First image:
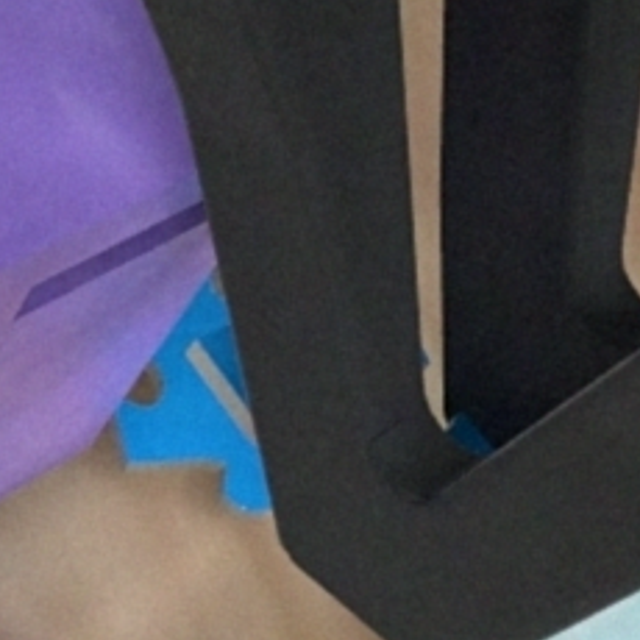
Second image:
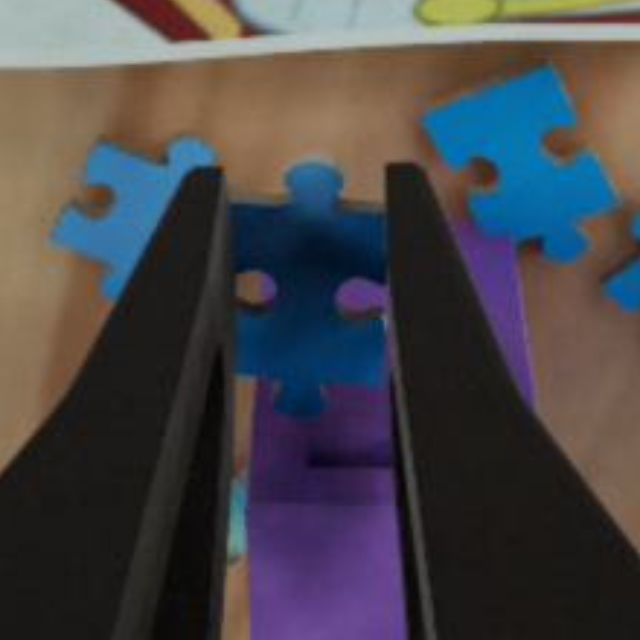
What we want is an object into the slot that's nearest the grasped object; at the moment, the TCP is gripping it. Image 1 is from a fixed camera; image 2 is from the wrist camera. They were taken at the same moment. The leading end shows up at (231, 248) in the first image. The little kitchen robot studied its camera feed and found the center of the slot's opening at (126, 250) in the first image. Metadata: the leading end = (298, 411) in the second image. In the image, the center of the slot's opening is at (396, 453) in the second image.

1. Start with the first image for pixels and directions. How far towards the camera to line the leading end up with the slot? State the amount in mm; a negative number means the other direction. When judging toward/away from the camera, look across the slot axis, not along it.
+9

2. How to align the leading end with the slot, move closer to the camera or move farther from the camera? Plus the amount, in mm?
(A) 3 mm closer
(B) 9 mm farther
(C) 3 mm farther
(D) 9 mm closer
D

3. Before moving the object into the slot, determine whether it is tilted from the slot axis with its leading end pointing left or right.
Right

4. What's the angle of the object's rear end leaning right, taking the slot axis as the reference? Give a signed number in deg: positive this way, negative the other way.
-2.5

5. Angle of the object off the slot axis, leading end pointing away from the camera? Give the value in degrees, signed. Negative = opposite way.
+2.9

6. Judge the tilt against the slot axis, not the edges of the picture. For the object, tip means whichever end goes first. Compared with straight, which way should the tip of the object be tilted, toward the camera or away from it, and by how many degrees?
Toward the camera, 2.9°
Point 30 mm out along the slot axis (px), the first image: (436, 631)
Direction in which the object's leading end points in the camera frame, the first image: [-0.59, -0.79, 0.17]
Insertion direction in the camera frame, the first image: [-0.63, -0.77, 0.12]
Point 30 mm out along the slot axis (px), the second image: (401, 195)
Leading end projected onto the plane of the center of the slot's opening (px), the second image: (298, 427)
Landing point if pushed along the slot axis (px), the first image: (212, 225)
